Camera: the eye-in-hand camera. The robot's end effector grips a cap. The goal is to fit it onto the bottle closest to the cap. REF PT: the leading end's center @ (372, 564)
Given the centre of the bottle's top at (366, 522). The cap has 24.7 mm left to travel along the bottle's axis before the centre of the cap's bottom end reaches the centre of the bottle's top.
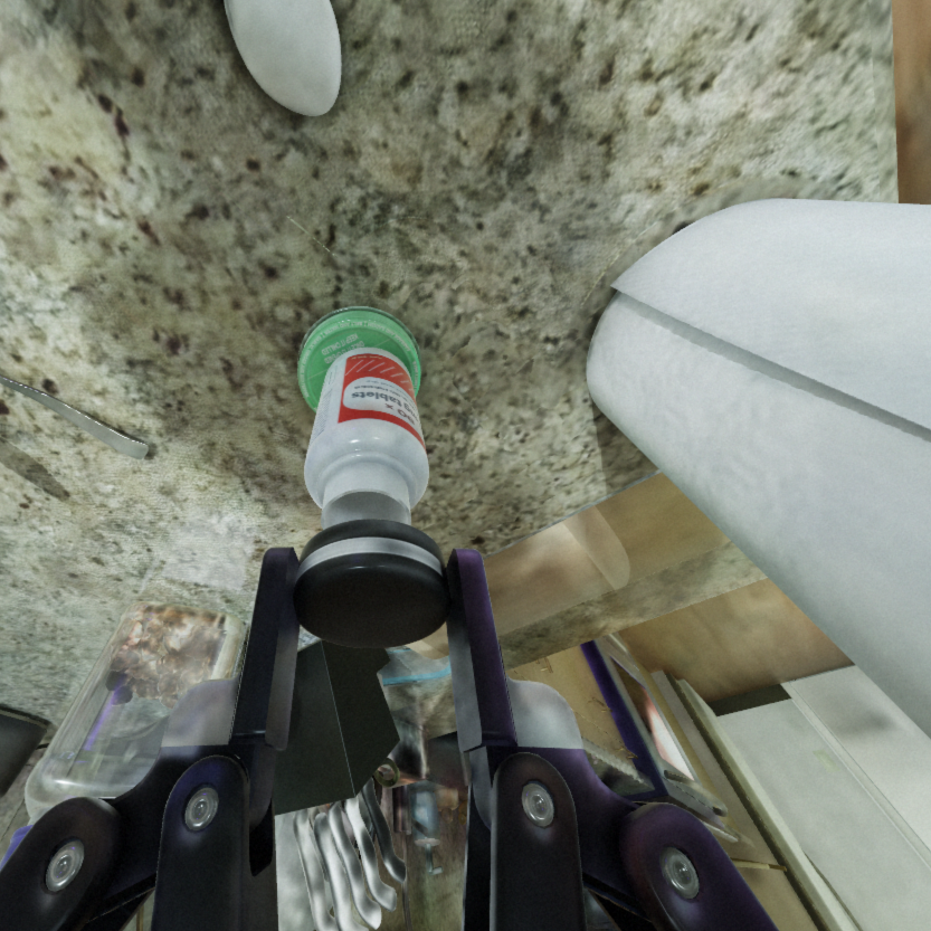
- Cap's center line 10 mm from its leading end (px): (371, 598)
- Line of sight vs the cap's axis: 56.2 deg
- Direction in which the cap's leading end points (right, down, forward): [0.00, -0.61, 0.79]
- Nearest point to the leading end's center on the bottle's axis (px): (365, 585)
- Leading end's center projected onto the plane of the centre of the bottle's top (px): (371, 501)

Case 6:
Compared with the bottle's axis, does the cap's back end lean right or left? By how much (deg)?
Left, 1.0 deg

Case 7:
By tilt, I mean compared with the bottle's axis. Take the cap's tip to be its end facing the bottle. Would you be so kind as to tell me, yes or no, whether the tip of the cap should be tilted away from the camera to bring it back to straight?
Yes

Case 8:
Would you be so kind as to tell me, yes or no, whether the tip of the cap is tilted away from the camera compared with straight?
No

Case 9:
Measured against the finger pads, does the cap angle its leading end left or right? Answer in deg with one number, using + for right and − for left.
0.1

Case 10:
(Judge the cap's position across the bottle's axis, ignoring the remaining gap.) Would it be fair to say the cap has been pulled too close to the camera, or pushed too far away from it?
pulled
